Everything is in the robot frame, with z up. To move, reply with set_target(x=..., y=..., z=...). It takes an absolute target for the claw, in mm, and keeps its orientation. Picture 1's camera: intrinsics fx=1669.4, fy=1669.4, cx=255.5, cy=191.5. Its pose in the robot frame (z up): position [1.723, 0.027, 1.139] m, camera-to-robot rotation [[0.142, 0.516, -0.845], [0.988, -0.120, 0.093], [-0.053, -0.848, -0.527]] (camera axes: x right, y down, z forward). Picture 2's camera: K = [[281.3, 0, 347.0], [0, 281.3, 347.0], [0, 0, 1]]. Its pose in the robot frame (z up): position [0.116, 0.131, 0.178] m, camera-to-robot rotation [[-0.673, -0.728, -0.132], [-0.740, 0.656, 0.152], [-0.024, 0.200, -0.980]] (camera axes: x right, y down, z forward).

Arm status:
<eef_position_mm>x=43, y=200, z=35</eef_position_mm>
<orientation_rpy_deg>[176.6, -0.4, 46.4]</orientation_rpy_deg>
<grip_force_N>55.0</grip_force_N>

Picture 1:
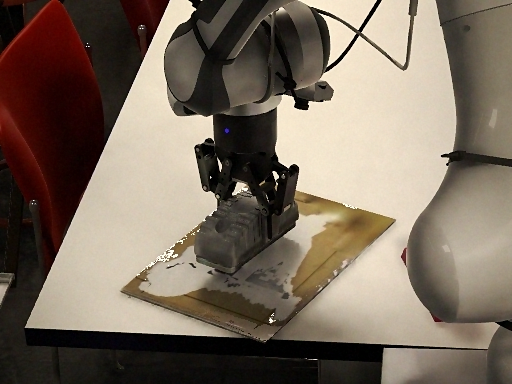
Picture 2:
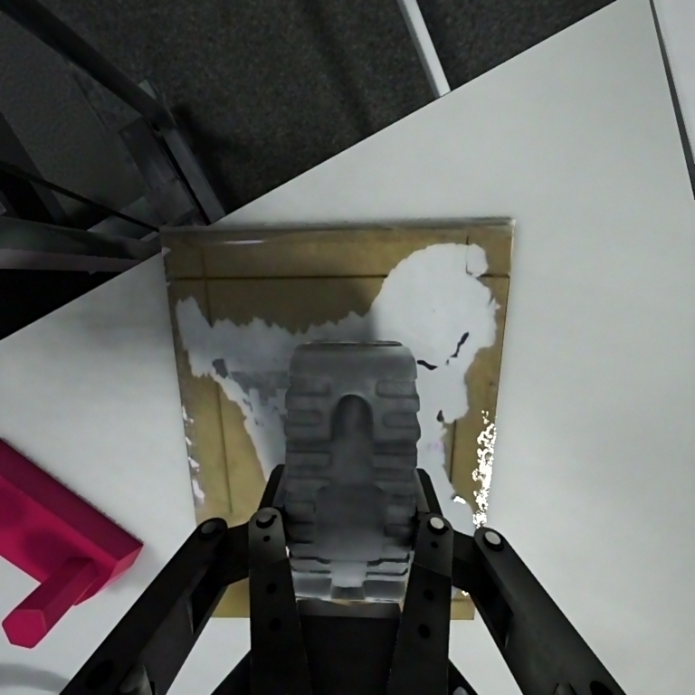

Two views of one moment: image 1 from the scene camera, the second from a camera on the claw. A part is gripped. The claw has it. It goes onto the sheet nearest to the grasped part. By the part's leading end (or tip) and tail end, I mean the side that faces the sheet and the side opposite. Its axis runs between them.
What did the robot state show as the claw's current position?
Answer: x=43, y=200, z=35

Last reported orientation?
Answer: [176.6, -0.4, 46.4]

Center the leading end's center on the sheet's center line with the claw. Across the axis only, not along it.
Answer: set_target(x=41, y=216, z=35)
